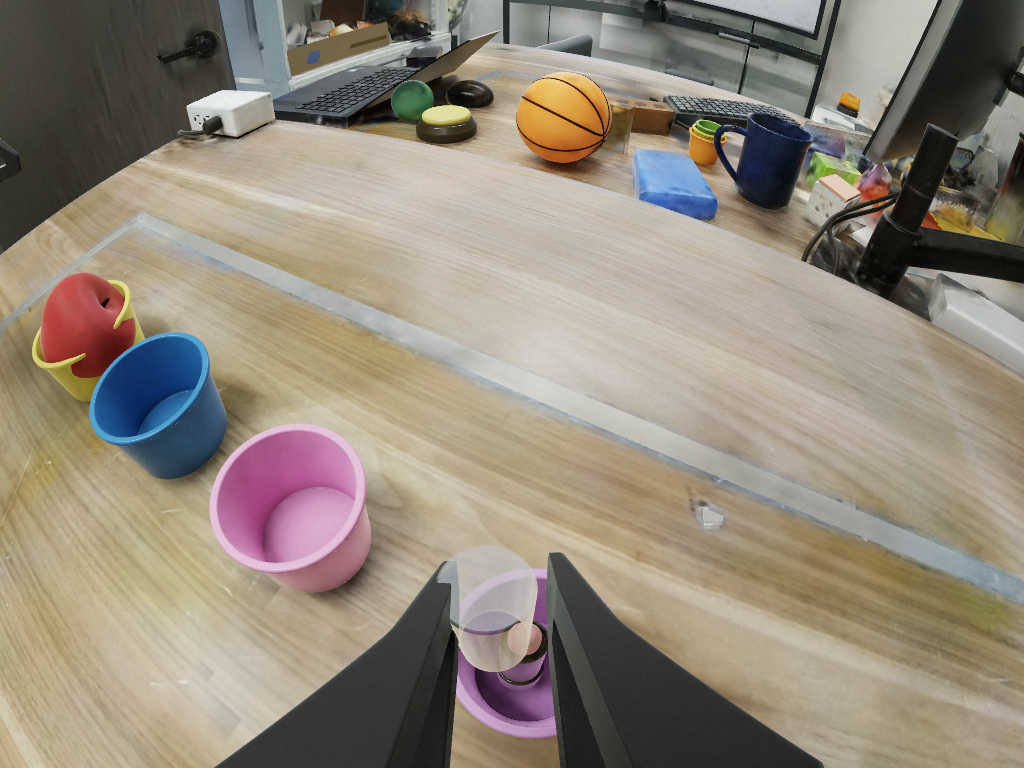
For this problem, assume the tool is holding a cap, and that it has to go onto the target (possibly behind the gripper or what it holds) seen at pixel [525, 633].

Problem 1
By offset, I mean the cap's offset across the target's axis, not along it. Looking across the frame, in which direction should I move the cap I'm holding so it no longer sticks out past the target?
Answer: To the right.

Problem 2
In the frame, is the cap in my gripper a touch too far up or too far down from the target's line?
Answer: down

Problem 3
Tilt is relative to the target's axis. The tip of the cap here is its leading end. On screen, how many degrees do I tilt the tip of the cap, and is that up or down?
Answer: 2°, down
